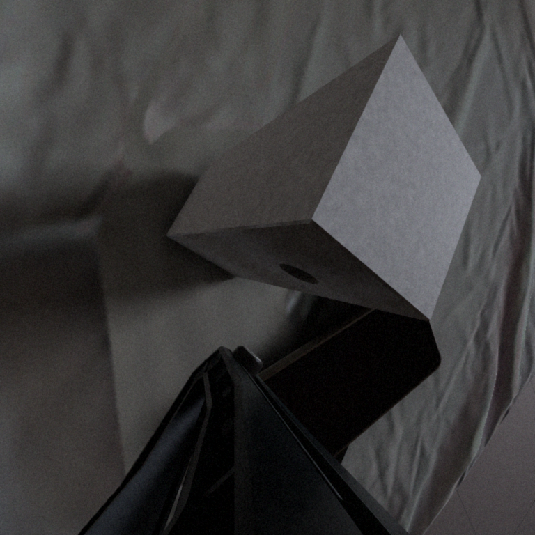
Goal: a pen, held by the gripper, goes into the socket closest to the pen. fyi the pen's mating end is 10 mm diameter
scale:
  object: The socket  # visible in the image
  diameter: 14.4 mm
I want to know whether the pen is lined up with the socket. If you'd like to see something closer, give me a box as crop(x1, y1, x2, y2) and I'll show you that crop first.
crop(210, 220, 370, 380)
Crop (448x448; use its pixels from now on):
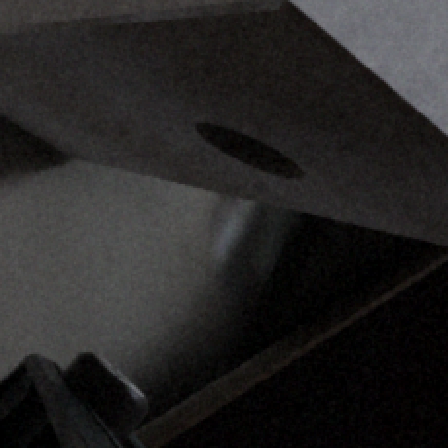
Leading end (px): (119,375)
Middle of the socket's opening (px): (248,151)
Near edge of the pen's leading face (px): (117,378)
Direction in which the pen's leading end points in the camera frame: [0.64, -0.74, 0.18]

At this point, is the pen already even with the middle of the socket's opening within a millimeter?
No
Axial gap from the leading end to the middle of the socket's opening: 29.3 mm
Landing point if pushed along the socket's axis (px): (231,139)

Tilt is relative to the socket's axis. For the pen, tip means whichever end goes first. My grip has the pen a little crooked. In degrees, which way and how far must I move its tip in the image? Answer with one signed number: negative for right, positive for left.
14°

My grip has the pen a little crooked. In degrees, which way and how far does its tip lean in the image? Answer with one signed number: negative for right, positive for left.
-14°

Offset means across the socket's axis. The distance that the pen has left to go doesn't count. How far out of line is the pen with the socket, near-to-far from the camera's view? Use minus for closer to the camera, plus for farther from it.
-2.0 mm

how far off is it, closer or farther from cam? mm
closer, 2.0 mm

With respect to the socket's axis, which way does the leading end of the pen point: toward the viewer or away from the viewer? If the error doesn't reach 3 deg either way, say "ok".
ok

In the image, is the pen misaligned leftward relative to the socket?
Yes

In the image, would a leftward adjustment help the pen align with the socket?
No
